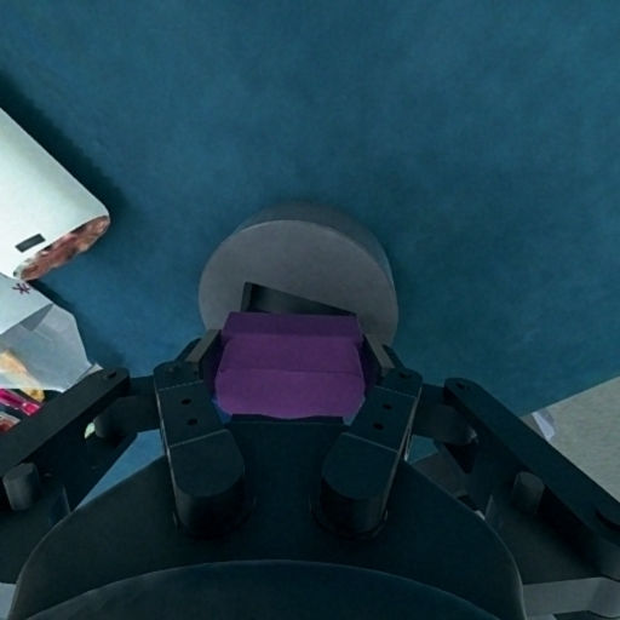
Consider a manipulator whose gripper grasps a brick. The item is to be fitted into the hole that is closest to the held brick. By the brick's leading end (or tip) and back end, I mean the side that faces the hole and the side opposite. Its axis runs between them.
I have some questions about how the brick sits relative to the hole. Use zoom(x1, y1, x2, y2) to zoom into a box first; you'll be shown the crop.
zoom(230, 240, 450, 460)
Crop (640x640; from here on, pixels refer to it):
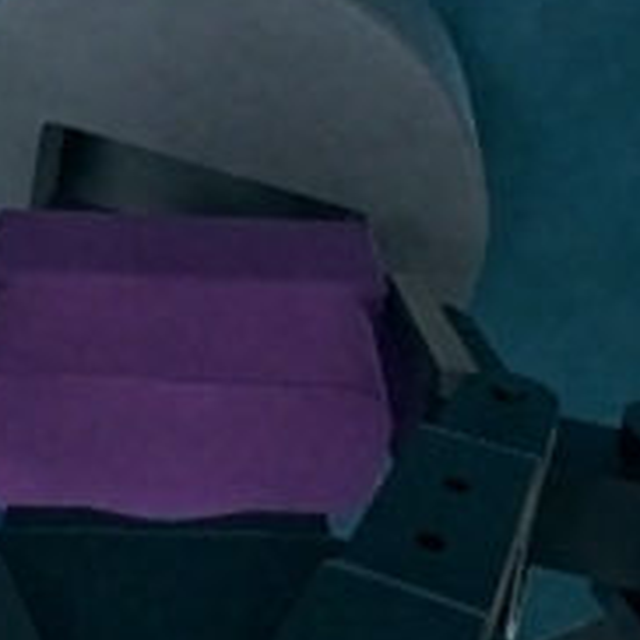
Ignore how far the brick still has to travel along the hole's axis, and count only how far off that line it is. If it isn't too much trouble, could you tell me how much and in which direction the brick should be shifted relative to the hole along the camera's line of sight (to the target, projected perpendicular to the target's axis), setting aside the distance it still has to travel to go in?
3 mm away from the camera
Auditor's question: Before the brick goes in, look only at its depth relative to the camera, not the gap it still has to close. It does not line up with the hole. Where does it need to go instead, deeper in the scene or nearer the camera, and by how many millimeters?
Deeper in the scene, 3 mm
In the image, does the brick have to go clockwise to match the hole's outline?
Yes.
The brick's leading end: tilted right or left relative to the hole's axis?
Left
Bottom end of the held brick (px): [182, 288]
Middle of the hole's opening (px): [188, 233]
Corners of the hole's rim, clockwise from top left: [42, 118], [371, 214], [319, 335], [21, 250]
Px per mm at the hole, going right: 4.9
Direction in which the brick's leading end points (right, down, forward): [-0.02, -0.55, 0.84]
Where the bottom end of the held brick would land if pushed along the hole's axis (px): [200, 224]
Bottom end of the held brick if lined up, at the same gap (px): [169, 297]
